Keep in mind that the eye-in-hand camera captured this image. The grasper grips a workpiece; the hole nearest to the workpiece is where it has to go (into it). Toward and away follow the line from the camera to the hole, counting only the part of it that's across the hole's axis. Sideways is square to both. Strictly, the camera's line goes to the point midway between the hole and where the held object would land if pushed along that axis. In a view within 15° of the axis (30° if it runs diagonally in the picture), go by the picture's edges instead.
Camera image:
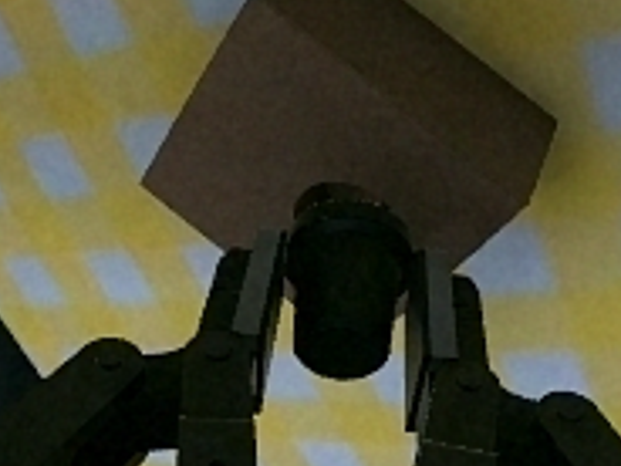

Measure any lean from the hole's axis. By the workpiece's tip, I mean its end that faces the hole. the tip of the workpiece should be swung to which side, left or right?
right
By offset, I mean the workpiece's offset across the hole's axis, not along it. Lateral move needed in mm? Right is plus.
-2.3 mm
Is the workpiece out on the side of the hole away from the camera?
No
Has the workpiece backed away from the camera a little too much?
No
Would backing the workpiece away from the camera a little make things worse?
No
